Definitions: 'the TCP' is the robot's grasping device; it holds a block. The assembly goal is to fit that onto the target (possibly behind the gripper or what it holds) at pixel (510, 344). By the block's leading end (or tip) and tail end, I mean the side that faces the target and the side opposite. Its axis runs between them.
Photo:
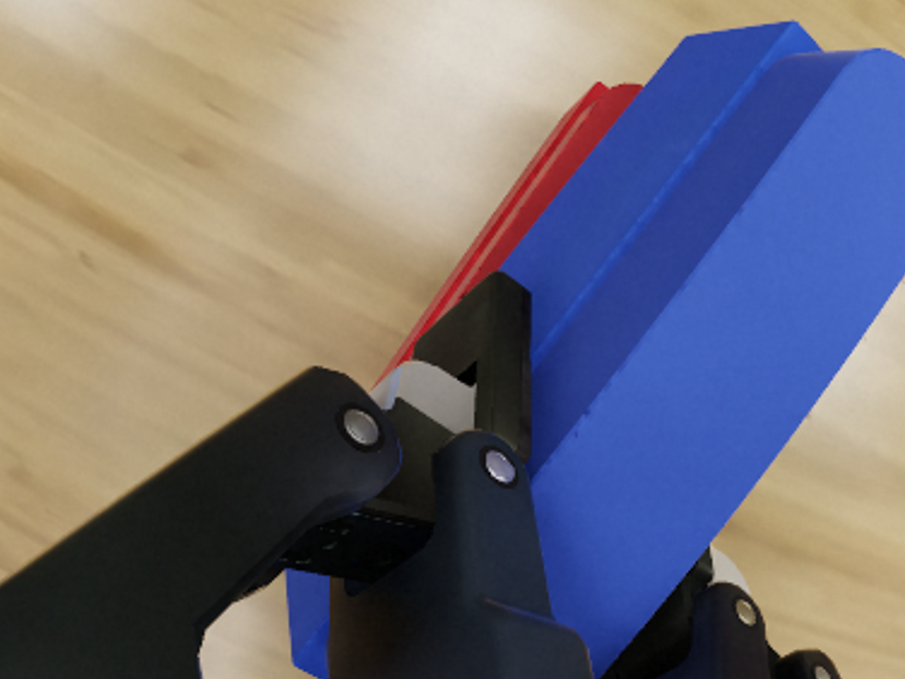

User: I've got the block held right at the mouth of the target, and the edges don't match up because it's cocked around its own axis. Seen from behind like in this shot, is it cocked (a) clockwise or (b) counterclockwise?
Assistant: a
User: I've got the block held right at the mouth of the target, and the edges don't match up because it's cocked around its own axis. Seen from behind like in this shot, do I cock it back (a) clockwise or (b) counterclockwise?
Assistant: b
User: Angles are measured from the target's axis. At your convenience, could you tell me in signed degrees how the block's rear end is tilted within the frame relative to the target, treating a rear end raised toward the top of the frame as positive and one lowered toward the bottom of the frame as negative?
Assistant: -11°
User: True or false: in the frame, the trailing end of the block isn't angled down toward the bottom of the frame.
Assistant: False
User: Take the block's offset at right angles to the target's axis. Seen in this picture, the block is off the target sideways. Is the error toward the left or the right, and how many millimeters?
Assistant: Toward the right, 4 mm
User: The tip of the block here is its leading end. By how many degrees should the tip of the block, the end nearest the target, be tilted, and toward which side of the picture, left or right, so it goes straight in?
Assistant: 7° to the right
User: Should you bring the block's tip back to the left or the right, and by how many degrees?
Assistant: The right, 7°
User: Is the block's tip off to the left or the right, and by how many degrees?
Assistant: The left, 7°
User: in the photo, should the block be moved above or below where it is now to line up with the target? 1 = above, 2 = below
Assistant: 2
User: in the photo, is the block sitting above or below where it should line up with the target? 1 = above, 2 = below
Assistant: 1
